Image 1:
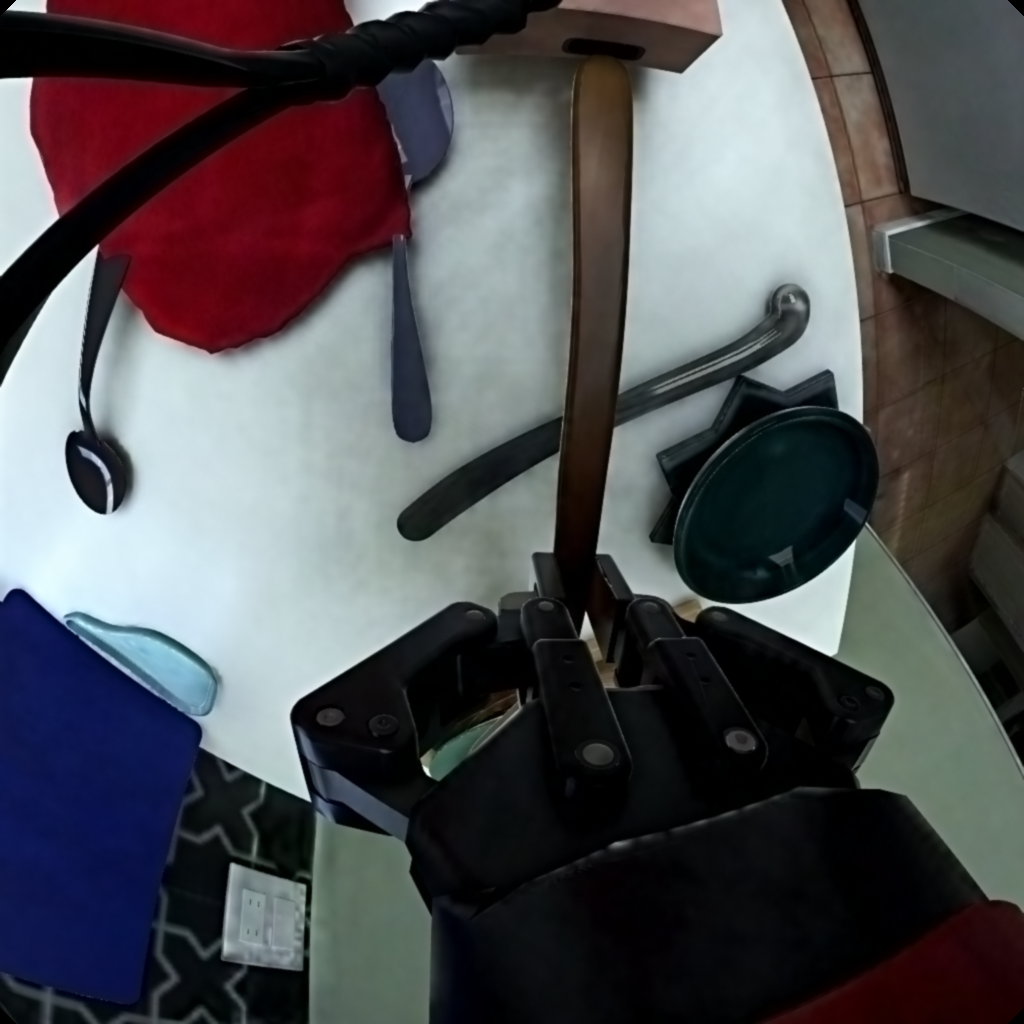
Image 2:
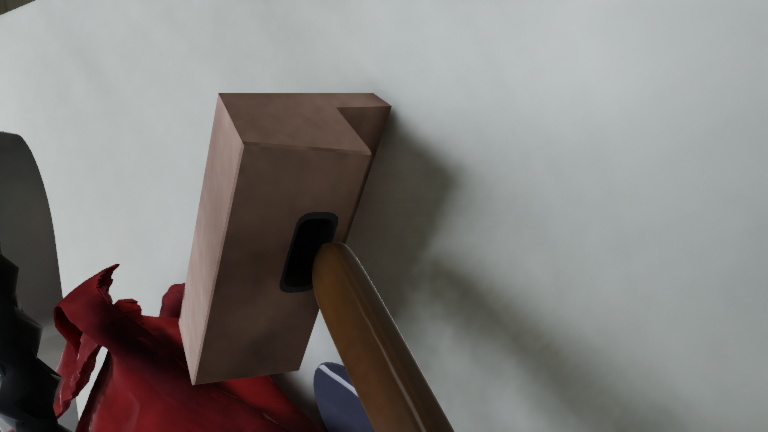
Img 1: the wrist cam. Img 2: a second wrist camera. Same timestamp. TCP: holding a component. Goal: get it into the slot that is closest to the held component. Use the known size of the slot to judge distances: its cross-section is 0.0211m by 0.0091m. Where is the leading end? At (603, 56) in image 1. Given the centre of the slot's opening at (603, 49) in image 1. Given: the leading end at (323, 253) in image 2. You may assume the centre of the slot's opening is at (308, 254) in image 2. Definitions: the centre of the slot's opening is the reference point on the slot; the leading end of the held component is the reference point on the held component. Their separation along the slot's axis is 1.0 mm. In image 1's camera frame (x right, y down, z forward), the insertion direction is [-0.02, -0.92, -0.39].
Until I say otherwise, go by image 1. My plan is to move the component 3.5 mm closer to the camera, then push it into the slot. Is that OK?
No. Swing the component's rear end 3.9° right, pivoting on its leading end. Then make that move, and push it straight in.
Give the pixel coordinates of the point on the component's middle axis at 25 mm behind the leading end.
(601, 123)
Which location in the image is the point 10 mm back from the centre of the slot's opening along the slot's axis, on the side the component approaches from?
(605, 75)
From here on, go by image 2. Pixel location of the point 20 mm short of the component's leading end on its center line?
(353, 315)
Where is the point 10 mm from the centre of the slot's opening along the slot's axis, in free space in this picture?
(322, 281)
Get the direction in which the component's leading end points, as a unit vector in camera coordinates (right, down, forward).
[-0.40, -0.63, 0.67]
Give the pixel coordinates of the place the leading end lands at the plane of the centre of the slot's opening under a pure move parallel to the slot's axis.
(322, 251)
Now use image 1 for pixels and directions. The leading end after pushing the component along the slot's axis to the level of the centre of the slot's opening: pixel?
(603, 54)
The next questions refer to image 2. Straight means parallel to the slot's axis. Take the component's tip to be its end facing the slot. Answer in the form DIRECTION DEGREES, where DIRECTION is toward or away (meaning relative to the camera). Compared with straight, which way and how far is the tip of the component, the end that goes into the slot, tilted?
toward 3.4
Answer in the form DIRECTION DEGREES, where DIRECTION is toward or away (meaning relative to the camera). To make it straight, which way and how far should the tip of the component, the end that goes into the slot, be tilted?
away 3.4
